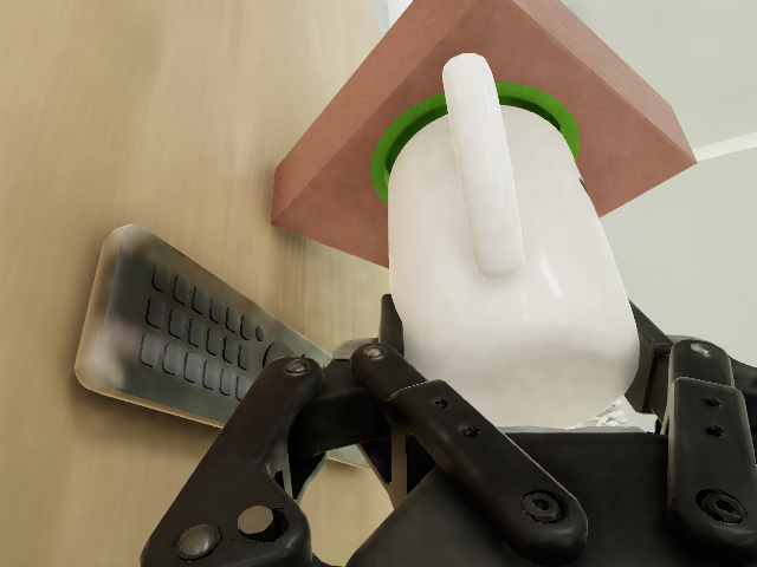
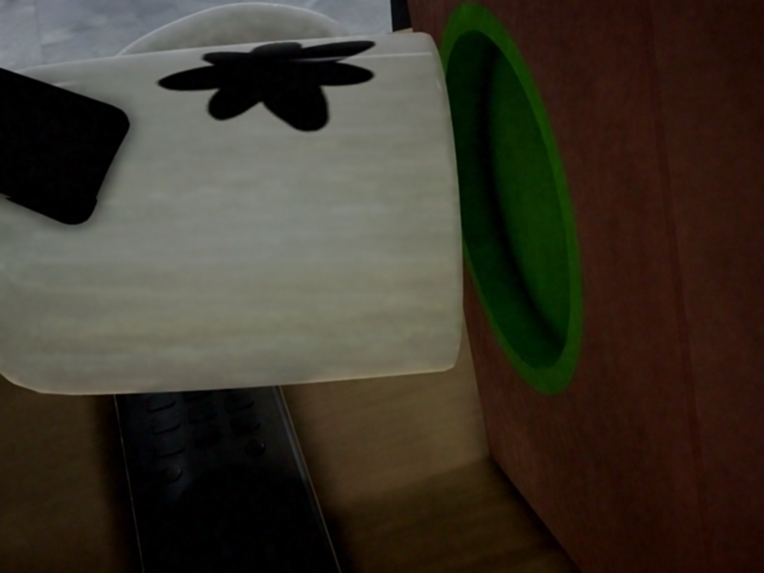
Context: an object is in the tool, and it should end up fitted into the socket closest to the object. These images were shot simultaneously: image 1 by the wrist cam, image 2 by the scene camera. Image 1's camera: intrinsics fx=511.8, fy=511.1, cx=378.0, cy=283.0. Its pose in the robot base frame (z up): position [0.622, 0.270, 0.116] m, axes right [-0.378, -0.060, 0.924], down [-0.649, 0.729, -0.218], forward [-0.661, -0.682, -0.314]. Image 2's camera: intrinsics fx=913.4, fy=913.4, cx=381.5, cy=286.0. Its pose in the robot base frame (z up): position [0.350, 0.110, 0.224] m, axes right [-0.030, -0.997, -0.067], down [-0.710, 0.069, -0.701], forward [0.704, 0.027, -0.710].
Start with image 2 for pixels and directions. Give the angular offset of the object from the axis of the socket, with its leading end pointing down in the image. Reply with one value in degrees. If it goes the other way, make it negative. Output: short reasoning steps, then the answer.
Leading end at (439, 203)
50 mm back along its center line: (204, 221)
If it were straight, that would be at (207, 258)
The difference has a component of 37.2 px up in the image
At about 4.82 px/mm, that's 37.2 / 4.82 = 7.7 mm
Its tail end leans asin(7.7 / 50) = 9° that way, so its leading end points down in the image
Answer: 9

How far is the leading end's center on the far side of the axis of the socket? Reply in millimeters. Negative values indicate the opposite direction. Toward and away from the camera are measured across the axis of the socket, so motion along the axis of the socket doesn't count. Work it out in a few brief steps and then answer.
Image 2: leading end at (439, 203), socket at (498, 204)
Image 1: leading end at (478, 185), socket at (472, 168)
Let g be the gap along the axis, d the offset away from image 2's camera, and s the offset downward in image 2
s ≈ -3.0 mm
In image 2 it looks 12.2 mm out along the axis: 0.96 g + 0.28 d = 12.2
In image 1 it looks 0.9 mm across the axis (right is positive): -0.75 d - 0.66 s = 0.9
Solving: g = 12.3 mm, d = 1.4 mm
Answer: 1.4

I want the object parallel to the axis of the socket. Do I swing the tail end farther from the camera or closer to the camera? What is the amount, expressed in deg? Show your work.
If it were straight, the object would be seen about 77° from end-on
It's seen about 84° from end-on
Its tail end leans 84 - 77 = 7° farther from the camera, so its leading end points closer to the camera
Answer: 7° closer
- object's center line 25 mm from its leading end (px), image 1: (486, 229)
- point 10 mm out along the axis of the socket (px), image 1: (476, 186)
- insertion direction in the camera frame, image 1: [-0.03, -0.86, 0.50]
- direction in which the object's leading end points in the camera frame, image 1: [0.00, -0.75, 0.66]
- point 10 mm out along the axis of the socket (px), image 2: (454, 214)
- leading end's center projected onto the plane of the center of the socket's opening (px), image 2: (493, 190)
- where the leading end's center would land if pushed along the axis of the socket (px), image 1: (474, 162)
